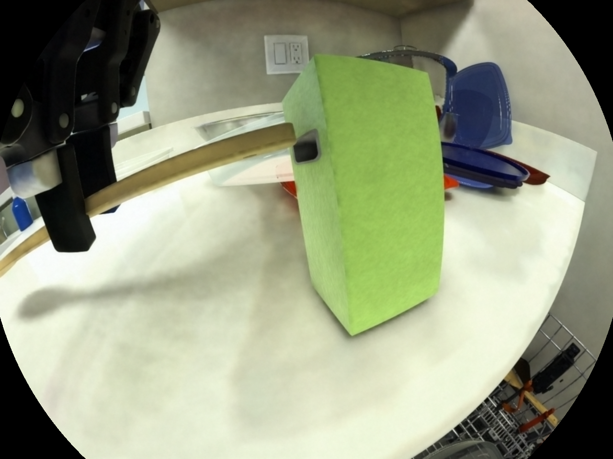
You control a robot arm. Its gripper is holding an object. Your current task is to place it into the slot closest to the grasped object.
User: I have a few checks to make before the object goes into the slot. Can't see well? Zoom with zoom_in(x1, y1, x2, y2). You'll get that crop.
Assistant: zoom_in(70, 10, 380, 320)
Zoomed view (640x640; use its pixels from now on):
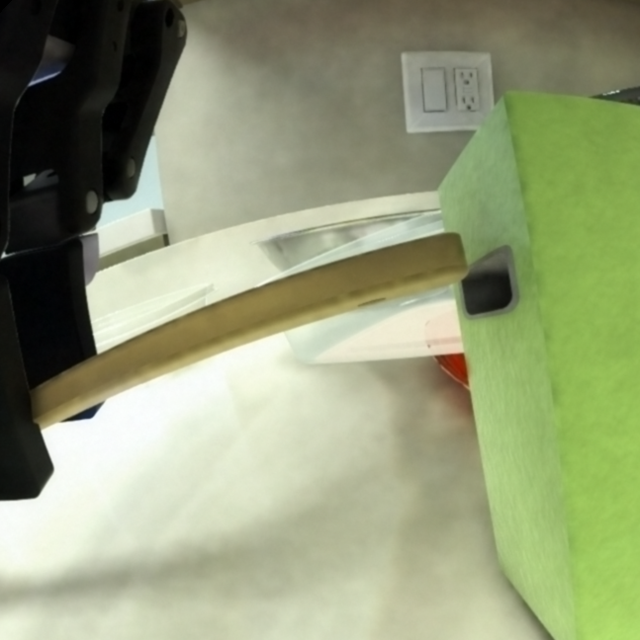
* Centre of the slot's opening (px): (483, 288)
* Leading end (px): (460, 260)
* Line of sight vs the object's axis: 80 degrees
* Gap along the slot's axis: 4.4 mm
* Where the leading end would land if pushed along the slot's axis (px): (486, 257)
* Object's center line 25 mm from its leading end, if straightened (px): (299, 287)
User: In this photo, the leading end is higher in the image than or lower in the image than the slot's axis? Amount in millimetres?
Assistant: Higher, 5.1 mm
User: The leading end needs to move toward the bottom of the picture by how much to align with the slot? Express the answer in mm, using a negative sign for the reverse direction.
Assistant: +5.1
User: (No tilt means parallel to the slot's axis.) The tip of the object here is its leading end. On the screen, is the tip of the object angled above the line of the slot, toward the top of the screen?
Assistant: Yes
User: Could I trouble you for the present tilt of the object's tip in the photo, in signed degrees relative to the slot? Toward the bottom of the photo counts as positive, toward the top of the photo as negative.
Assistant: -4°
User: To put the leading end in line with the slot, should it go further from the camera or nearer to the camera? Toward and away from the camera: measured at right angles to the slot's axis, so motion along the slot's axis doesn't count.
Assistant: Further
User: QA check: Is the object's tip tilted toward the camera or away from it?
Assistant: The tip is tilted 6° toward the camera.
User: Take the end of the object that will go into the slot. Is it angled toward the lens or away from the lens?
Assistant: Toward the lens
